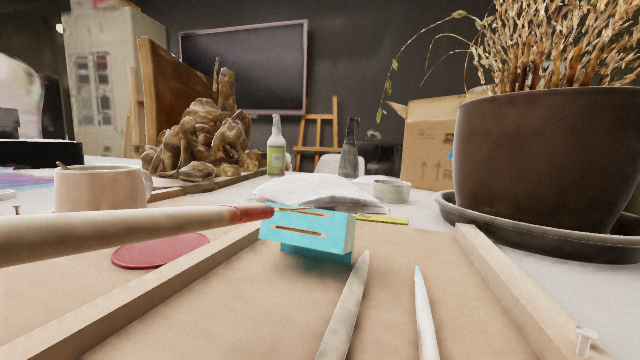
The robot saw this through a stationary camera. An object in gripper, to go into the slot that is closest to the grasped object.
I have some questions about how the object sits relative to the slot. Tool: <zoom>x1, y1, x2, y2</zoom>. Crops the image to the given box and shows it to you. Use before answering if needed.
<zoom>60, 0, 370, 310</zoom>
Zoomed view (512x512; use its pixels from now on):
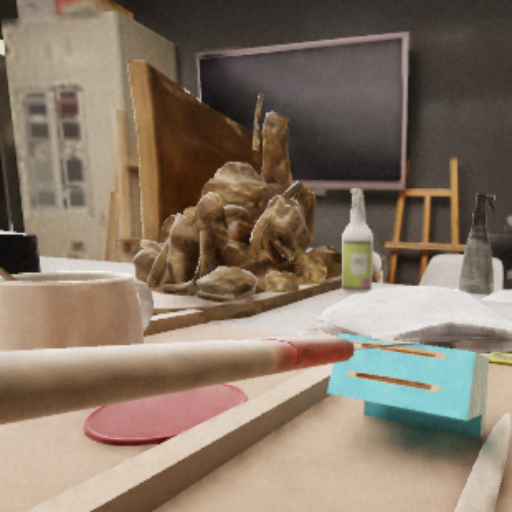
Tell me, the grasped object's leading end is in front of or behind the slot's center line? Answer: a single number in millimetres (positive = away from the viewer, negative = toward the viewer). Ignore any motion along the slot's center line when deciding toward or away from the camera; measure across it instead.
-2.1
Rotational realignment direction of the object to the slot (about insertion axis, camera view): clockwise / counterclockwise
clockwise
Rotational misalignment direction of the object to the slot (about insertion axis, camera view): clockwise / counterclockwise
counterclockwise
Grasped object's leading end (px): (378, 342)
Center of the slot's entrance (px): (397, 349)
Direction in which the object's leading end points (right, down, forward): [0.29, 0.06, 0.95]
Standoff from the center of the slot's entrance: 30.1 mm
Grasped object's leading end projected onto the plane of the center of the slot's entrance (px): (401, 348)
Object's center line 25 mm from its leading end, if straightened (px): (353, 335)
